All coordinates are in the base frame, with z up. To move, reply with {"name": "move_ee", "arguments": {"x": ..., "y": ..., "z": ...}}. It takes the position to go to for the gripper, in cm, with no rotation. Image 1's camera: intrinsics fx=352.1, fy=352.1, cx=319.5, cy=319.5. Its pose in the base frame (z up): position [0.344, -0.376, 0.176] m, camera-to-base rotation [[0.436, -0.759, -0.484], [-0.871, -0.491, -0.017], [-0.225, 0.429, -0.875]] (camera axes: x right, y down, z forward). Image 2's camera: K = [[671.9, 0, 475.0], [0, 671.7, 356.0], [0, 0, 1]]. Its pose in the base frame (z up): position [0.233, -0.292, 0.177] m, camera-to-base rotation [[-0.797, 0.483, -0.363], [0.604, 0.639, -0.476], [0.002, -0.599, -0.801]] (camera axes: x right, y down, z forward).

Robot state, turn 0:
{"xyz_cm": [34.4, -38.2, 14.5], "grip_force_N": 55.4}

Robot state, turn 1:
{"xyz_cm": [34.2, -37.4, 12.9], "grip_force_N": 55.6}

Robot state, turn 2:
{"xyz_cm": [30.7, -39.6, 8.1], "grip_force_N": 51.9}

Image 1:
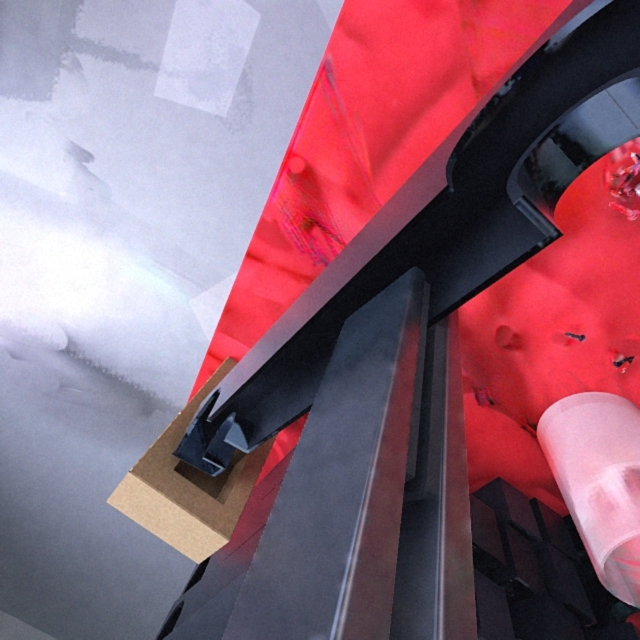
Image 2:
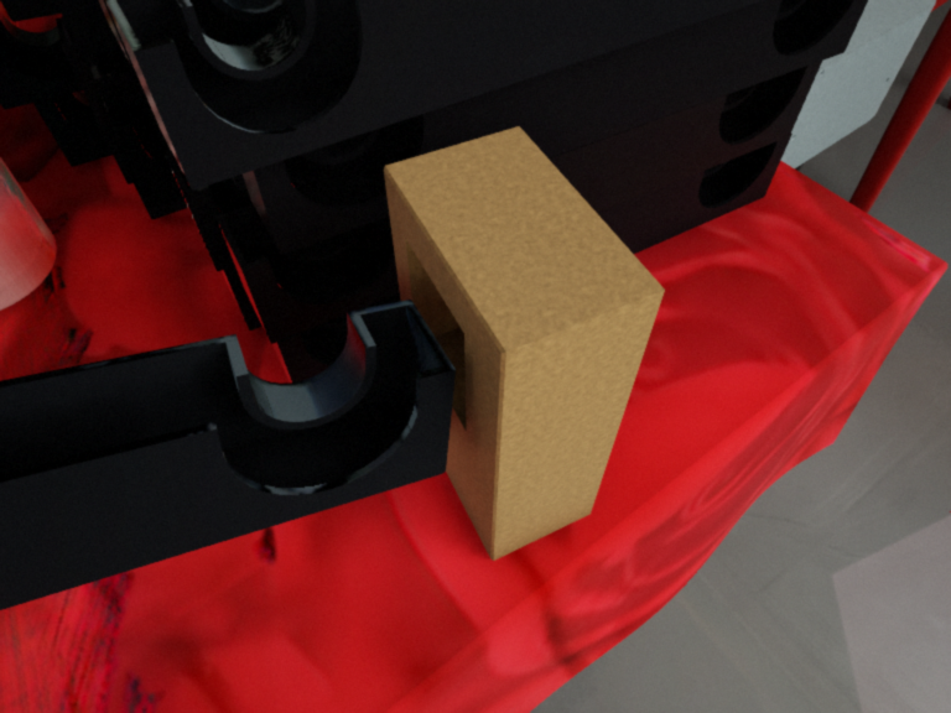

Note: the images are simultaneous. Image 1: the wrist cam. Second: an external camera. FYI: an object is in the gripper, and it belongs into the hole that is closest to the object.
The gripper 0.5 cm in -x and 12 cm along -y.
{"name": "move_ee", "arguments": {"x": 30.2, "y": -51.6, "z": 8.1}}
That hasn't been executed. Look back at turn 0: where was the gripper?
[34.4, -38.2, 14.5]
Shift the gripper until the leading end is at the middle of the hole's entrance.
{"name": "move_ee", "arguments": {"x": 29.9, "y": -40.5, "z": 8.2}}
